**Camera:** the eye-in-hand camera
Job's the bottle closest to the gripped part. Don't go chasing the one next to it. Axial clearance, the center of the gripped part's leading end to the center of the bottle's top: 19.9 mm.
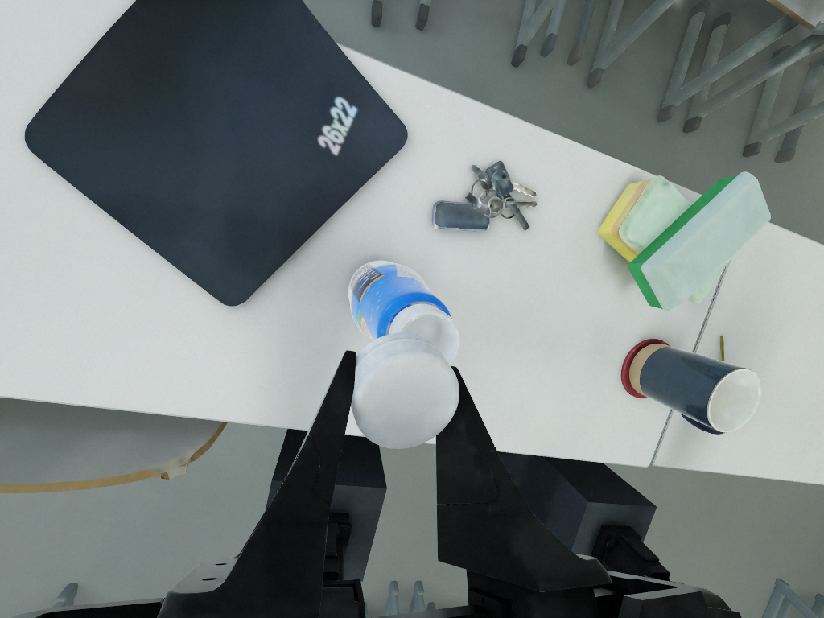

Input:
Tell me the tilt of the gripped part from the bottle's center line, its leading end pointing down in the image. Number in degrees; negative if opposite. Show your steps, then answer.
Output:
Leading end at (397, 377)
20 mm back along its center line: (409, 404)
If it were straight, that would be at (406, 399)
The difference has a component of 5.9 px down in the image
At about 2.61 px/mm, that's 5.9 / 2.61 = 2.3 mm
Its tail end leans asin(2.3 / 20) = 7° that way, so its leading end points up in the image
Answer: -7

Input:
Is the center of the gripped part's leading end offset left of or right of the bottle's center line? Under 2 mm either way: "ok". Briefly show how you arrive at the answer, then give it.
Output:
Leading end at (397, 377), bottle at (428, 344)
Gap along the axis ≈ 19.9 mm
Pushed straight on, it lands at (390, 361)
Its miss has a component of 38.4 px left
Scale that way ≈ 2.04 px/mm
Offset = 38.4 / 2.04 = 18.8 mm
Answer: left

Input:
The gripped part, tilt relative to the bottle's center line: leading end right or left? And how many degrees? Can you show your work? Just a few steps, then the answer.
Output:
Leading end at (397, 377)
20 mm back along its center line: (409, 404)
If it were straight, that would be at (406, 399)
The difference has a component of 3.2 px right
At about 2.76 px/mm, that's 3.2 / 2.76 = 1.2 mm
Its tail end leans asin(1.2 / 20) = 3° that way, so its leading end points left
Answer: 3° left

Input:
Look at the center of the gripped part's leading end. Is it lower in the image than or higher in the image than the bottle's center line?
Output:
lower
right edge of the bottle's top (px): (460, 342)
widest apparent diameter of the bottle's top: 67 px
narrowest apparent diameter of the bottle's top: 61 px
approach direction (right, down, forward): [-0.21, -0.18, 0.96]
